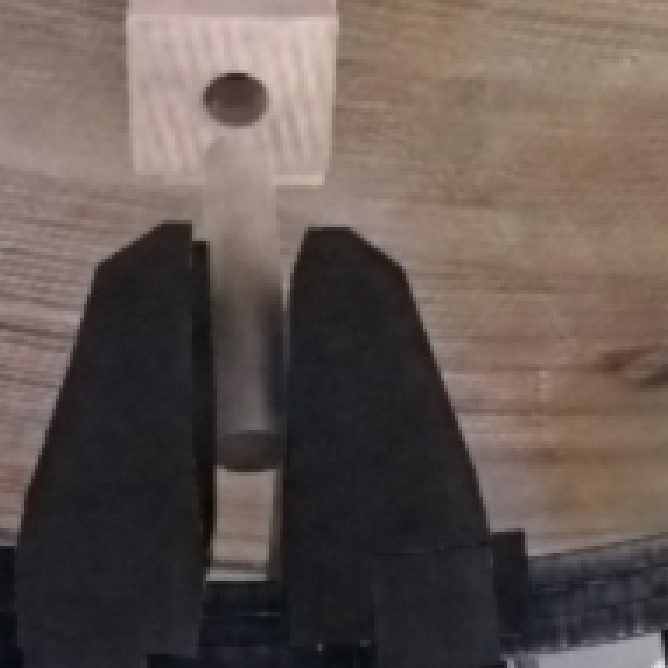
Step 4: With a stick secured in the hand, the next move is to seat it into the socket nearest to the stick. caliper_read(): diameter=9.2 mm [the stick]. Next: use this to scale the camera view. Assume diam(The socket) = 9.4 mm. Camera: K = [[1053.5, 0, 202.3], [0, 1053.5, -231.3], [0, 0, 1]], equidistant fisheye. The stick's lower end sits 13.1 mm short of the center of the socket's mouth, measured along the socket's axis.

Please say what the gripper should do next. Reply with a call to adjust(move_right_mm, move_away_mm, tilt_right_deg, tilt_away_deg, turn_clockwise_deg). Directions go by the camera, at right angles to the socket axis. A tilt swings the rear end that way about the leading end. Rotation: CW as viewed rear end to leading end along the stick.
adjust(-0.2, -0.1, -1, -5, 0)
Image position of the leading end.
(238, 156)
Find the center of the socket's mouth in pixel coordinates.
(235, 101)
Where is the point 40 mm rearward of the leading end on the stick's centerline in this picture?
(248, 395)
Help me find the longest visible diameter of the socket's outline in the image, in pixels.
65 px
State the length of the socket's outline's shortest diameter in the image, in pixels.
52 px
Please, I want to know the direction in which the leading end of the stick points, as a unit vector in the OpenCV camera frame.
[0.00, -0.37, 0.93]
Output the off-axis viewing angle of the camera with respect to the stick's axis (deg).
43.0°
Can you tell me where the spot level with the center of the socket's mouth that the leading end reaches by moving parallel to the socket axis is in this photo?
(237, 102)
